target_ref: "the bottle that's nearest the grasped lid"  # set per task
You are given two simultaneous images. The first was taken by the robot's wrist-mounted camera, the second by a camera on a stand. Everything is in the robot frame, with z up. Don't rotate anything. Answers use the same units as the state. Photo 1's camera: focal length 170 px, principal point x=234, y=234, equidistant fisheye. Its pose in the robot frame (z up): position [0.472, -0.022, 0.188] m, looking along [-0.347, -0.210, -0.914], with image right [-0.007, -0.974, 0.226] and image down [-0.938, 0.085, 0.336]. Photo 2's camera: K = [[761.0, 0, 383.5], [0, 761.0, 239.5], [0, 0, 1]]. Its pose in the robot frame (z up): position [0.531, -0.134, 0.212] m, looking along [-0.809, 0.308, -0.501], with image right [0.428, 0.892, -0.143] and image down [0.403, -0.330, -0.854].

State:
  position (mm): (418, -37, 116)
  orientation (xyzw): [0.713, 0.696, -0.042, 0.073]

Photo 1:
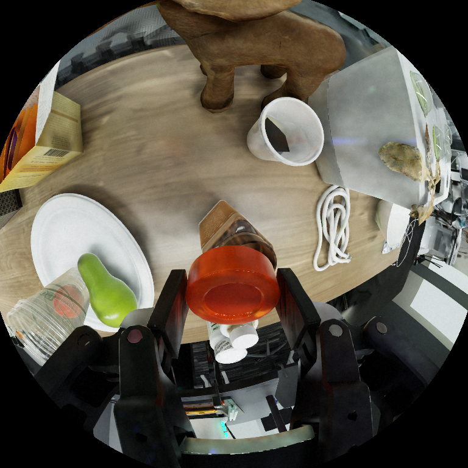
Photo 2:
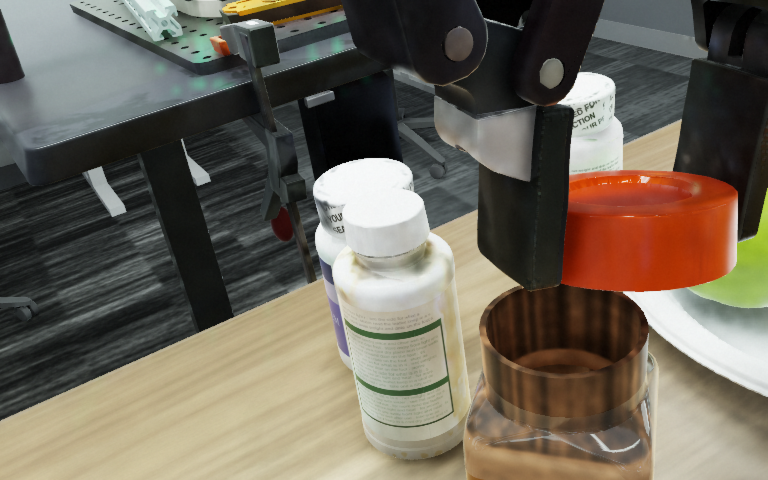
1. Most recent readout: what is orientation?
[0.713, 0.696, -0.042, 0.073]
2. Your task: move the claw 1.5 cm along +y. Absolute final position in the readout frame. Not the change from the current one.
(418, -22, 116)
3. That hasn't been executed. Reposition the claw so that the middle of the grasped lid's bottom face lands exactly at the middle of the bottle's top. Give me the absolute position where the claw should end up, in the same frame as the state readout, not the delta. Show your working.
Now at (418, -37, 116)
Move by (-4, -14, -14)
x: 418 - 4 = 414
y: -37 - 14 = -51
z: 116 - 14 = 102
Answer: (414, -51, 102)
